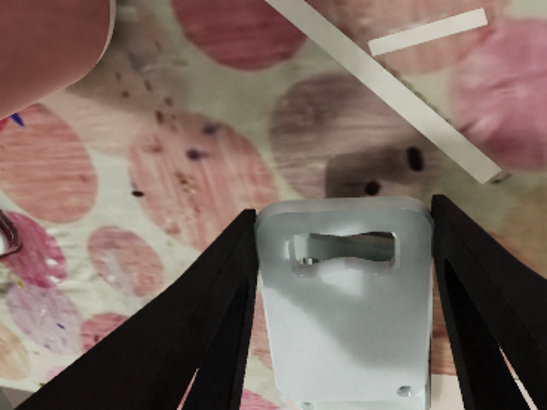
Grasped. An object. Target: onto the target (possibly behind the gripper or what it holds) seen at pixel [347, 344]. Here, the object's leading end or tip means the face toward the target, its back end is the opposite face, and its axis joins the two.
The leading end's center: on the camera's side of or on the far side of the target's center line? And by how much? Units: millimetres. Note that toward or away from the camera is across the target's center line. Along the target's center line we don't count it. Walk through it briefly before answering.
Leading end at [347, 302], target at [347, 344]
Gap along the axis ≈ 9.0 mm
Pushed straight on, it lands at [353, 276]
Its miss has a component of 66.6 px towards the camera
Scale that way ≈ 2.23 px/mm
Offset = 66.6 / 2.23 = 29.9 mm
Answer: camera's side, 29.9 mm

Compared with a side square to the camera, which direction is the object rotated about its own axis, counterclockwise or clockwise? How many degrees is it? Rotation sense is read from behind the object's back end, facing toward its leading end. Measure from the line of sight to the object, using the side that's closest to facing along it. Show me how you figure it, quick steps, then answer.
Across its leading end, its midline runs from [266, 304] to [428, 299]
Square to the camera, that would run from [266, 303] to [428, 300]
So it's rolled about 1° counterclockwise
Answer: counterclockwise, 1 degree

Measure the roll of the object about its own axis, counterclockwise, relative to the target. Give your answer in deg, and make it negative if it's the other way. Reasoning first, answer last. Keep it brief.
Across its leading end, its midline runs from [266, 304] to [428, 299]
Matched to the target, that would run from [267, 306] to [428, 298]
So it's rolled about 2° clockwise
Answer: -2

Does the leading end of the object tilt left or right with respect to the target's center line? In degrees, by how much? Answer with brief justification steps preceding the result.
Leading end at [347, 302]
10 mm back along its center line: [348, 336]
If it were straight, that would be at [338, 335]
The difference has a component of 9.7 px right
At about 3.92 px/mm, that's 9.7 / 3.92 = 2.5 mm
Its back end leans asin(2.5 / 10) = 14° that way, so its leading end points left
Answer: left, 14 degrees
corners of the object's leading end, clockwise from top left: [251, 198], [433, 191], [424, 385], [279, 388]
